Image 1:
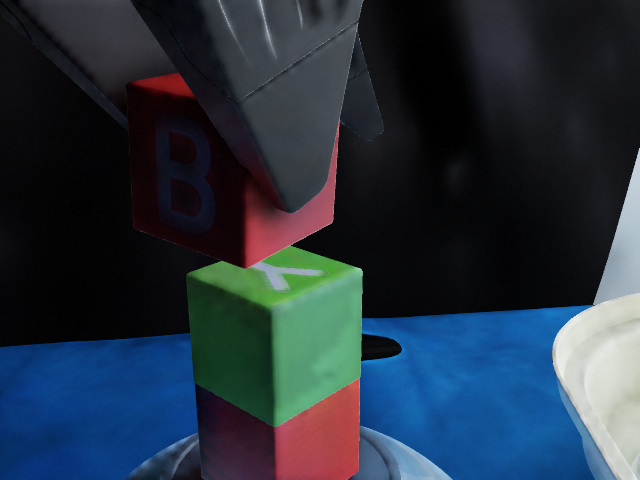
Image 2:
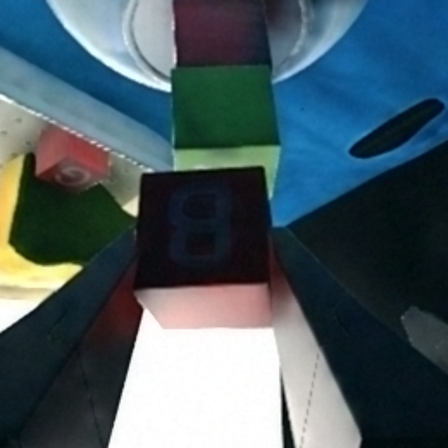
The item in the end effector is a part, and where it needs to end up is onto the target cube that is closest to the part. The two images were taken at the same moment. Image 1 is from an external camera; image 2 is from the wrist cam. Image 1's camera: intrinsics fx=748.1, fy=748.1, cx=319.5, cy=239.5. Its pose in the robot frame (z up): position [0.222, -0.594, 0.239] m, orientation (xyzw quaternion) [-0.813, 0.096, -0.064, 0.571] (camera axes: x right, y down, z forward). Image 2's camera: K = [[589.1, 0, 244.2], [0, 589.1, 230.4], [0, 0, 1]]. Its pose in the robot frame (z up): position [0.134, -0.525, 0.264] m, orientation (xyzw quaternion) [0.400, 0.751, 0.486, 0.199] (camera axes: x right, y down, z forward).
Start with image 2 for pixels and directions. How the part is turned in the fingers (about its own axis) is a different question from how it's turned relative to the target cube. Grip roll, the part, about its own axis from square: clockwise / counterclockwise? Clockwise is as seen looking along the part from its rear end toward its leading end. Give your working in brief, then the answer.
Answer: Across its leading end, its midline runs from [155, 203] to [269, 196]
Square in the fingers, that would run from [153, 198] to [269, 200]
So it's rolled about 8° counterclockwise
Final answer: counterclockwise
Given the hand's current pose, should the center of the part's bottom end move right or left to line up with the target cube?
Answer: right
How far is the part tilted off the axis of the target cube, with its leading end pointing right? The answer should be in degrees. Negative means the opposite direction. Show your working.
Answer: Leading end at [211, 199]
20 mm back along its center line: [209, 272]
If it were straight, that would be at [217, 272]
The difference has a component of 7.6 px left
At about 4.2 px/mm, that's 7.6 / 4.2 = 1.8 mm
Its rear end leans asin(1.8 / 20) = 5° that way, so its leading end points right
Final answer: 5
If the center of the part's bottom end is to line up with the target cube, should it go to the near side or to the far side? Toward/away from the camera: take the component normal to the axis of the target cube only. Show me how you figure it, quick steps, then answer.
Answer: Image 2: leading end at [211, 199], target cube at [226, 178]
Image 1: leading end at [235, 226], target cube at [274, 270]
Let g be the gap along the axis, d the offset away from image 2's camera, and s the offset to the right in image 2
s ≈ -4.4 mm
In image 2 it looks 5.2 mm out along the axis: 0.85 g + 0.53 d + 0.01 s = 5.2
In image 1 it looks -7.8 mm across the axis (right is positive): 0.69 d - 0.73 s = -7.8
Solving: g = 16.1 mm, d = -16.0 mm
Final answer: far side
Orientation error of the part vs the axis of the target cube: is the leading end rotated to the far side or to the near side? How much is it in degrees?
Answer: 1° to the far side
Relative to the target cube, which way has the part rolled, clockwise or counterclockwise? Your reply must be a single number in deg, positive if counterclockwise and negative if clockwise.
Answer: 9
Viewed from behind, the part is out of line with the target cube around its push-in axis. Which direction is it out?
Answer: Counterclockwise
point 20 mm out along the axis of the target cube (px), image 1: [272, 187]
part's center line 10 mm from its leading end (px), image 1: [236, 180]
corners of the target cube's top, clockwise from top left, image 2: [172, 151], [281, 145], [271, 200], [178, 206]
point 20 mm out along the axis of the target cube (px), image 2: [231, 239]
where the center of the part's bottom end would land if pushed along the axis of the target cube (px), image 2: [207, 147]
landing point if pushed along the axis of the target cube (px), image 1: [239, 297]
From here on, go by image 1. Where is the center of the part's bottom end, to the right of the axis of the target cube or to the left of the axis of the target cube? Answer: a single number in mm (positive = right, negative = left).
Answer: -8.1
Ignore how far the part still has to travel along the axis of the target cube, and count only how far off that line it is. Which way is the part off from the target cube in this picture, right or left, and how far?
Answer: Left, 8.1 mm
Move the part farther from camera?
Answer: Yes
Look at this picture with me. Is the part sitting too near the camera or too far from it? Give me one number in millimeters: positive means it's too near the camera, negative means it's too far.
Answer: +14.4 mm
